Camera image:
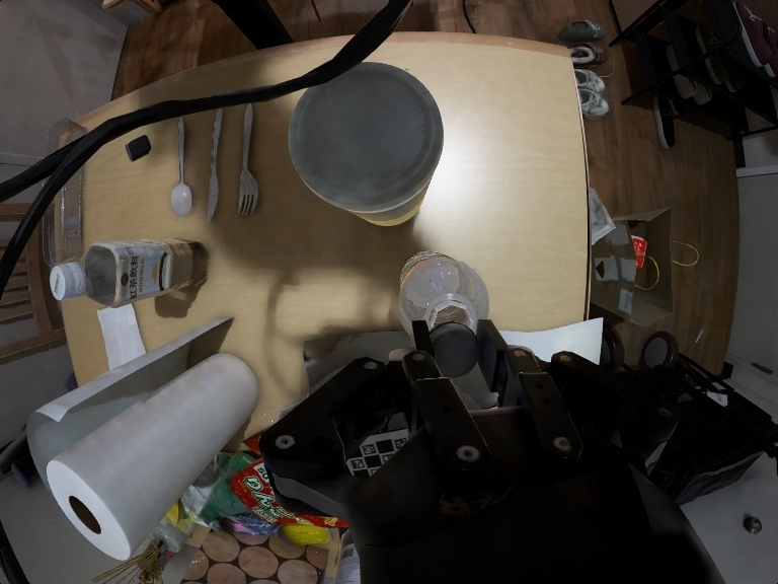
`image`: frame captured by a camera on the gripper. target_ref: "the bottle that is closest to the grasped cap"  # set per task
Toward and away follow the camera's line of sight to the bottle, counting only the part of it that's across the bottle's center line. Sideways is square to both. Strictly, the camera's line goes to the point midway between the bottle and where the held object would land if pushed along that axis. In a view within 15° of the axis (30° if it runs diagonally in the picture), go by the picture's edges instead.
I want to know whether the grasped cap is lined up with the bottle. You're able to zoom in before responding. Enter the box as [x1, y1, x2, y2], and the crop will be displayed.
[370, 280, 490, 400]
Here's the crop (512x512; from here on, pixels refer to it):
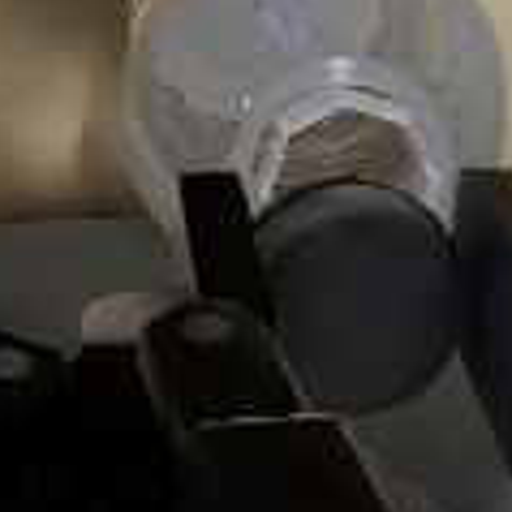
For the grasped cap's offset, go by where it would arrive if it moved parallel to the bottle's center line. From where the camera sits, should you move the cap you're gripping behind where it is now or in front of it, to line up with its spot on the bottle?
In front
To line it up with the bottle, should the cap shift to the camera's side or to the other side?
the camera's side
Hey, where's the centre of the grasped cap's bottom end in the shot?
x=342, y=295
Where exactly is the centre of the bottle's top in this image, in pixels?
x=350, y=186
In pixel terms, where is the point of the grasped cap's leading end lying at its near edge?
x=292, y=186
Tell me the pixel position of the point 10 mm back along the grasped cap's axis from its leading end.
x=357, y=314
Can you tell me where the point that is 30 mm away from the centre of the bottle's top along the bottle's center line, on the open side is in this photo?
x=385, y=252
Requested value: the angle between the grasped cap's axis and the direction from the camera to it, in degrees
16.7
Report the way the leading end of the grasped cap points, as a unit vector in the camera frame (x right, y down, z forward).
[0.00, -0.06, 1.00]
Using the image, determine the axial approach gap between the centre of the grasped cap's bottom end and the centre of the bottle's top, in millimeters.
18
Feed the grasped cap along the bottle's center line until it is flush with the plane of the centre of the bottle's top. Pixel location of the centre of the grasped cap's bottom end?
x=326, y=252
